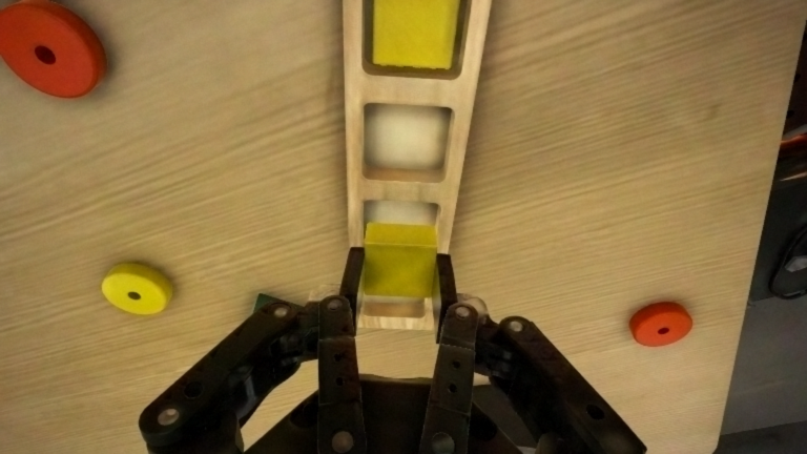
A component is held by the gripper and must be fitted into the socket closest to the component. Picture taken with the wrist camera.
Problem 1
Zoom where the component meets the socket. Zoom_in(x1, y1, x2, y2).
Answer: zoom_in(340, 170, 480, 310)
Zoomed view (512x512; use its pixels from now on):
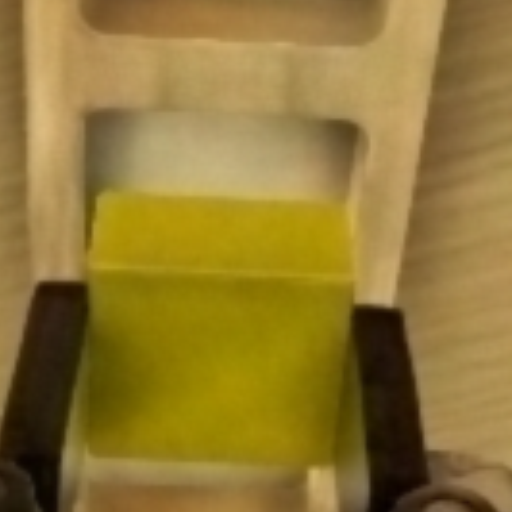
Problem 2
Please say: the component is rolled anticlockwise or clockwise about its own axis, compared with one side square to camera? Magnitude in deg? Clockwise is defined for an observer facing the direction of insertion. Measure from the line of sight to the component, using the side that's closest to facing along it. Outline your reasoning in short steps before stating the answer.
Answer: Across its leading end, its midline runs from (97, 285) to (339, 297)
Square to the camera, that would run from (97, 288) to (339, 295)
So it's rolled about 1° clockwise
Answer: 1° clockwise
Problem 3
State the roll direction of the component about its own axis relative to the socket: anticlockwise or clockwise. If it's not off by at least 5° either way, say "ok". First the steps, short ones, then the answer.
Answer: Across its leading end, its midline runs from (97, 285) to (339, 297)
Matched to the socket, that would run from (97, 284) to (339, 298)
So it's rolled about 1° anticlockwise
Answer: ok
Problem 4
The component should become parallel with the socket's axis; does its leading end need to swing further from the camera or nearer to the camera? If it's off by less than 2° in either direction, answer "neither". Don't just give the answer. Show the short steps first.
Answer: If it were straight, the component would be seen about 43° from end-on
It's seen about 38° from end-on
Its tail end leans 43 - 38 = 5° nearer to the camera, so its leading end points further from the camera
Answer: Nearer
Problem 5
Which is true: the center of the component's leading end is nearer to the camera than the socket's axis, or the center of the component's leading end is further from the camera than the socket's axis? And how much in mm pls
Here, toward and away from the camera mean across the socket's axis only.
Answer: 5.2 mm nearer
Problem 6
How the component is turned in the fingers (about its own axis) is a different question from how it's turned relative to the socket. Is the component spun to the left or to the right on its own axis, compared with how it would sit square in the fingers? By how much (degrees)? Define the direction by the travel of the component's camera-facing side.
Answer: 1° left
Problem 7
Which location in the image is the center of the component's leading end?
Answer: (218, 291)
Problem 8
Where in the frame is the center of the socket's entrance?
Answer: (217, 225)
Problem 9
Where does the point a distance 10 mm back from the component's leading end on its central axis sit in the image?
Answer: (217, 340)
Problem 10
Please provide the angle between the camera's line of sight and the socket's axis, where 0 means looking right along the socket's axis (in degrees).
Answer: 41
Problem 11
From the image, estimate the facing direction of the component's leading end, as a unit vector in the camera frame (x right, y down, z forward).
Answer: [0.01, -0.57, 0.82]
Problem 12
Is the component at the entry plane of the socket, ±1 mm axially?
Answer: No
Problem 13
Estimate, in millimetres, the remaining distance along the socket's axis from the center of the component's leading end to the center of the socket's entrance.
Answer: 19.5 mm
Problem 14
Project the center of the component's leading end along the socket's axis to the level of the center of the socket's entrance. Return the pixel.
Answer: (218, 196)
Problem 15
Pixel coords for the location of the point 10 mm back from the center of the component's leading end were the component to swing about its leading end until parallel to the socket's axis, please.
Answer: (218, 345)
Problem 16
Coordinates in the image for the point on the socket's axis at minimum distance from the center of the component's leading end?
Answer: (217, 320)
